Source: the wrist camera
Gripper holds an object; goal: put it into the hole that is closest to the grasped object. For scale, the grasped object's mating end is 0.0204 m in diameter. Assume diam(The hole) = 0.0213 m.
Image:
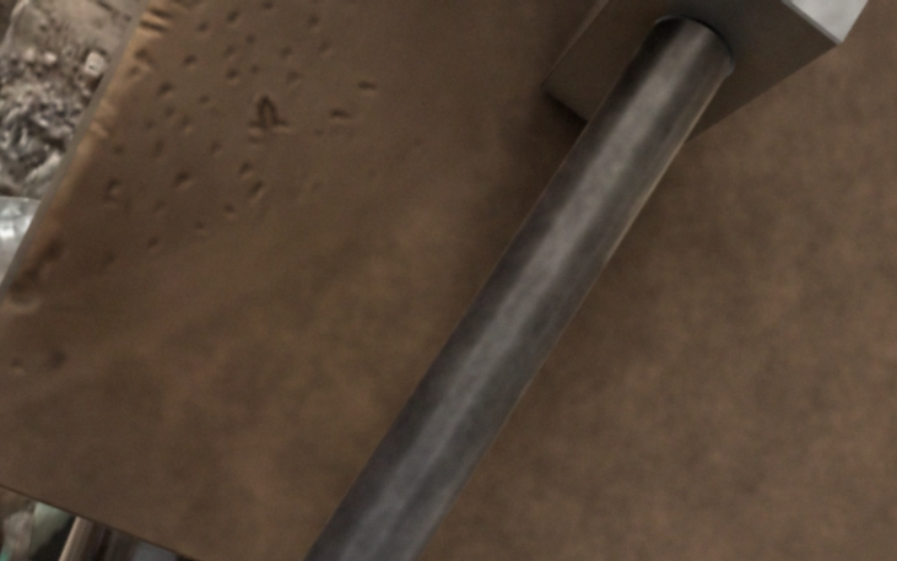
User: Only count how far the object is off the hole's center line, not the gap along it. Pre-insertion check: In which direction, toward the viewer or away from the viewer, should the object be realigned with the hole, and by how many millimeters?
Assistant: Away from the viewer, 3.7 mm

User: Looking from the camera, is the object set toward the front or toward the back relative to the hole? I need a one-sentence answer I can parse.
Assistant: It is set toward the front.

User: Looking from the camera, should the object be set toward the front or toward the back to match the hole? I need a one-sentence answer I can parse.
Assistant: It should be set toward the back.
